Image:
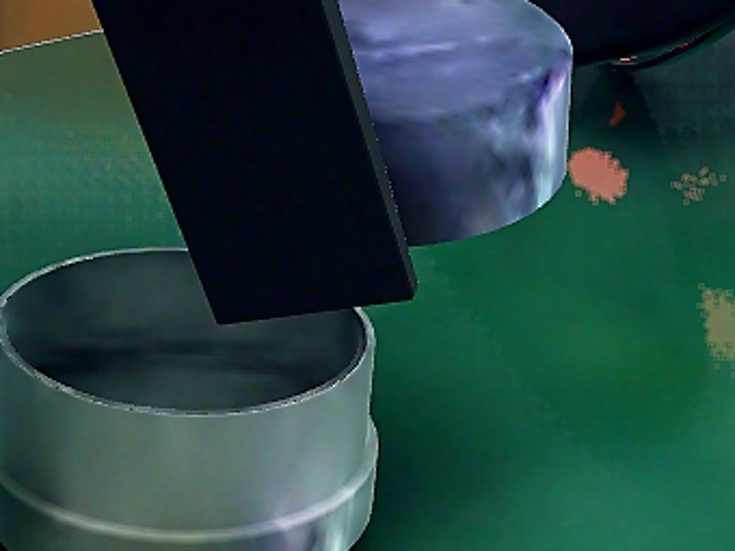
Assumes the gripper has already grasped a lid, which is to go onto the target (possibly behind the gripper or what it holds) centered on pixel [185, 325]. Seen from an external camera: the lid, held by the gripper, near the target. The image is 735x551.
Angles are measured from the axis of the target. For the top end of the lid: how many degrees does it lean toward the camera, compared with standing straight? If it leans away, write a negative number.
+4°
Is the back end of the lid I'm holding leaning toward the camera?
Yes.
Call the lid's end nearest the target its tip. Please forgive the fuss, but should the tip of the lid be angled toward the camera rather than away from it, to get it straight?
Yes
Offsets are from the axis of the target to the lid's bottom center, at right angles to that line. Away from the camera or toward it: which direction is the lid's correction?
Toward the camera.
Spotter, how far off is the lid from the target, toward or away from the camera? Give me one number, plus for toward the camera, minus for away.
-20 mm
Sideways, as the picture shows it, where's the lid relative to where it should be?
Too far right
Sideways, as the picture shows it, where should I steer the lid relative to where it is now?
Further left
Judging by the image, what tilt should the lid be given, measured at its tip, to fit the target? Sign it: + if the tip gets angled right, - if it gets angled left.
-5°
